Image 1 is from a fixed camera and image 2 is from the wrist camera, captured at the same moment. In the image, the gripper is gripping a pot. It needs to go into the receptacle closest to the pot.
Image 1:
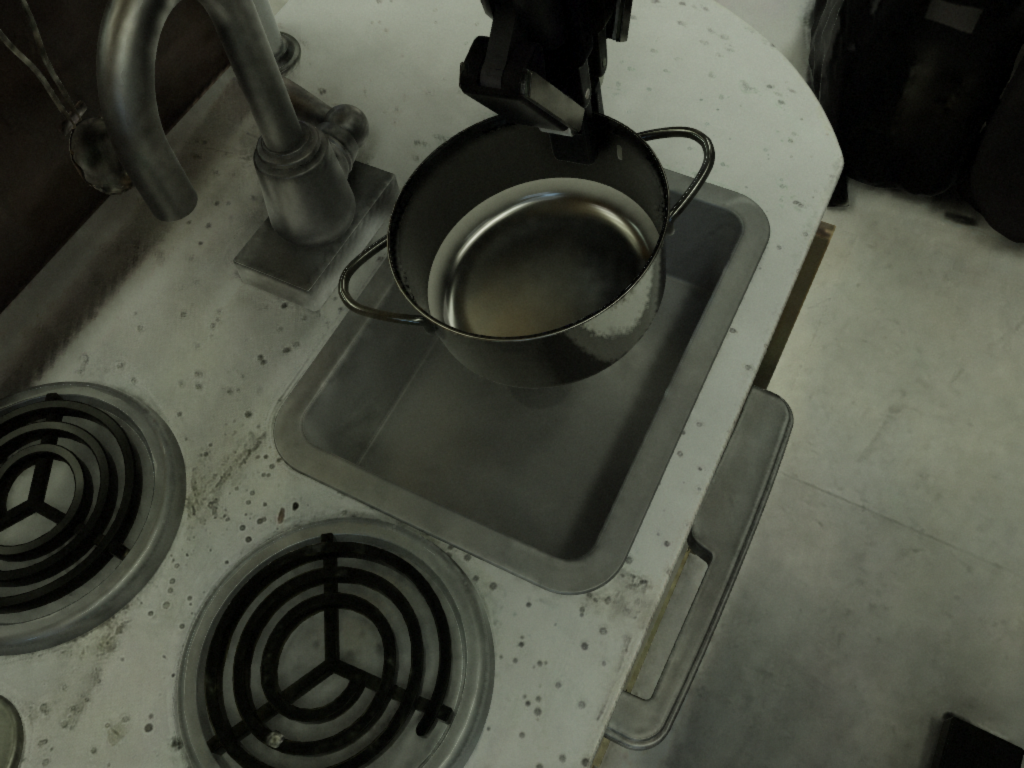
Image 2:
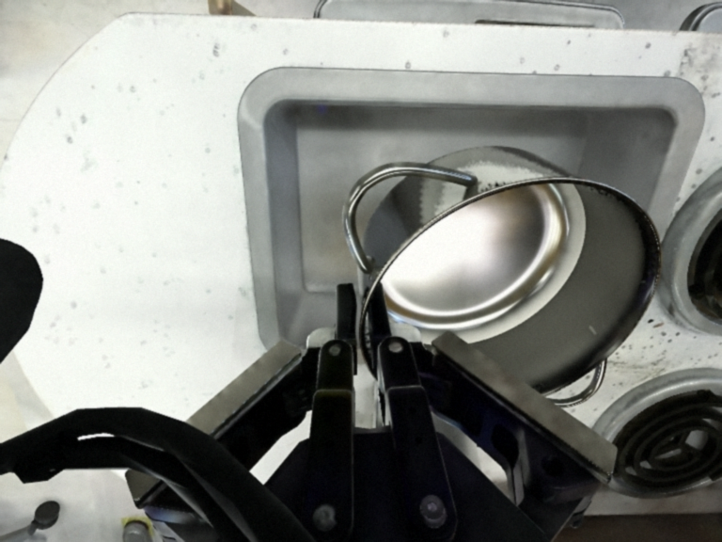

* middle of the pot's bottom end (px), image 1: [549, 290]
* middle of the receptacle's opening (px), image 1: [534, 318]
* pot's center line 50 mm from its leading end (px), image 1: [528, 229]
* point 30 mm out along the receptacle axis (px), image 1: [532, 284]
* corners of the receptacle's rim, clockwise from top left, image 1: [497, 131], [750, 214], [584, 570], [290, 434]
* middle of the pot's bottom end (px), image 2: [462, 247]
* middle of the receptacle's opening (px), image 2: [457, 243]
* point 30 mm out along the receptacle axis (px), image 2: [470, 264]
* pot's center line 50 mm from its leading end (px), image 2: [499, 304]
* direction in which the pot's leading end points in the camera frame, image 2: [-0.12, -0.56, 0.82]
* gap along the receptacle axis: 0.024 m
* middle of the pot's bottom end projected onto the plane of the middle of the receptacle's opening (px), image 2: [452, 232]
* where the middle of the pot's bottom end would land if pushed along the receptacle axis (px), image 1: [549, 317]
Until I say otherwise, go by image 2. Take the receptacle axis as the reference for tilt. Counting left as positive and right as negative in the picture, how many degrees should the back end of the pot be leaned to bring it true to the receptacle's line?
5.3°
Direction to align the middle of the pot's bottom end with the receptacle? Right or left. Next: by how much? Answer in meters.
right, 0.004 m
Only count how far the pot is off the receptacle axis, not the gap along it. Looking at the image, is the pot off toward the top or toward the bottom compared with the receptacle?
It's off toward the top of the image.
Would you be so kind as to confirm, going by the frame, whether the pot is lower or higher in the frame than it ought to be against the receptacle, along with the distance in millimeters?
Higher, 7 mm
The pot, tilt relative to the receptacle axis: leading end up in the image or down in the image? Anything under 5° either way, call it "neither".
up
